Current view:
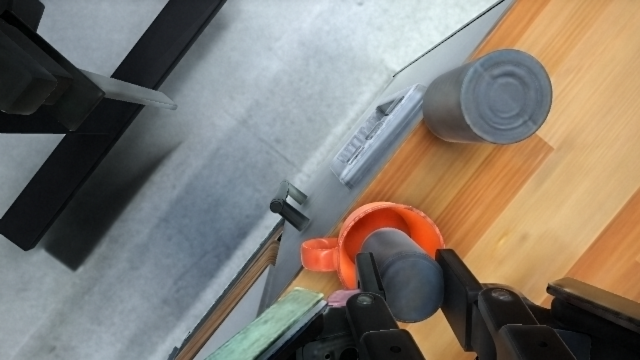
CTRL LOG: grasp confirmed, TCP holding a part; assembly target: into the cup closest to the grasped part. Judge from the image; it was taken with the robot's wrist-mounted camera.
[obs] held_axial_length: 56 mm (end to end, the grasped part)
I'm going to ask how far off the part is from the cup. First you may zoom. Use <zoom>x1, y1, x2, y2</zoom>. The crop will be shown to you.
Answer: <zoom>290, 150, 480, 340</zoom>
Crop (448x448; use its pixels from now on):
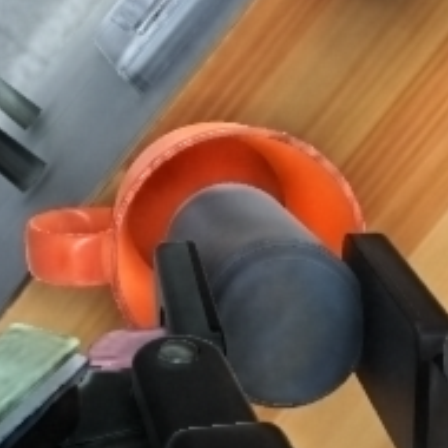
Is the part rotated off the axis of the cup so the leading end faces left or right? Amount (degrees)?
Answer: right, 2.7°
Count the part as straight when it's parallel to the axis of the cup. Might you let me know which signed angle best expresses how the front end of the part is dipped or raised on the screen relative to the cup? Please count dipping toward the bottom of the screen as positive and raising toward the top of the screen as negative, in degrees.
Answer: +3.1°
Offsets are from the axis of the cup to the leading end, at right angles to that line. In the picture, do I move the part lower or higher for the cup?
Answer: Move it lower in the picture.
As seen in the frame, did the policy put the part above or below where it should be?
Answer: Above
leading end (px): (230, 248)
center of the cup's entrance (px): (238, 255)
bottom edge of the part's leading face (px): (229, 313)
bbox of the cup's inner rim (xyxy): [117, 136, 358, 373]
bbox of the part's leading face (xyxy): [163, 182, 296, 313]
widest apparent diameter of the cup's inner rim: 245 px
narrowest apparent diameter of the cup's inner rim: 235 px
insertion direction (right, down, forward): [-0.05, -0.11, 0.99]
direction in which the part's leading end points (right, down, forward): [0.00, -0.05, 1.00]
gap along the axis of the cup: 9.3 mm
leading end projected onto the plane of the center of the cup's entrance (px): (221, 236)
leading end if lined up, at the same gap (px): (248, 268)
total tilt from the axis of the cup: 4.1°
